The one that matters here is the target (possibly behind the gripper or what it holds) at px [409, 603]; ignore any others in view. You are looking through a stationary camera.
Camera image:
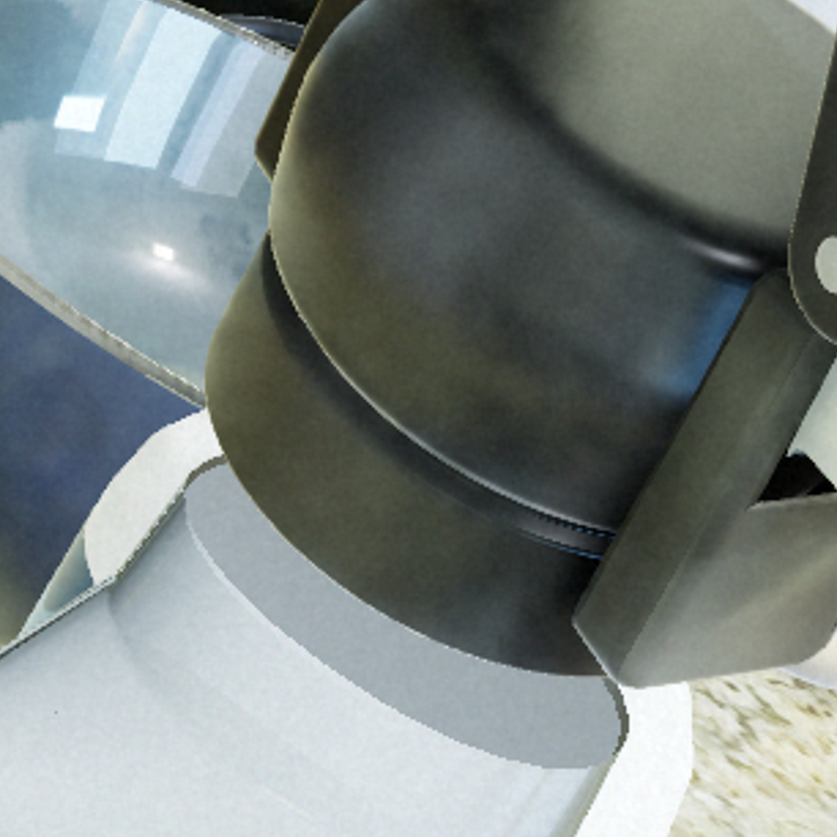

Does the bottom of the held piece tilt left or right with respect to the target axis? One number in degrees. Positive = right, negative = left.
1
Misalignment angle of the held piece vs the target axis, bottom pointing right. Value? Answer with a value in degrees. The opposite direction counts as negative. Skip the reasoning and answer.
1
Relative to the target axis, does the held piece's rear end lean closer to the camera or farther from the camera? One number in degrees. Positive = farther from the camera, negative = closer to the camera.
-15
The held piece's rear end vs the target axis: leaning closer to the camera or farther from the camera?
closer
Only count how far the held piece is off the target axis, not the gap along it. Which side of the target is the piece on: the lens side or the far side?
the far side
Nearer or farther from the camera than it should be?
farther
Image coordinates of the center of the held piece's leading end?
(465, 471)
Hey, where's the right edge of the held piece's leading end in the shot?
(716, 621)
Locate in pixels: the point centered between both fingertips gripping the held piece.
(511, 427)
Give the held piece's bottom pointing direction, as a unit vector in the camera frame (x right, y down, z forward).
[-0.36, 0.74, 0.57]
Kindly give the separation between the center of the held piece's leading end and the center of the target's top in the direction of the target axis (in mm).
10.2
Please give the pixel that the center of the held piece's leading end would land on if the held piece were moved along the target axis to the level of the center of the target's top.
(403, 569)
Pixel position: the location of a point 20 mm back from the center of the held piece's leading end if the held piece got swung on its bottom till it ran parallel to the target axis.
(590, 273)
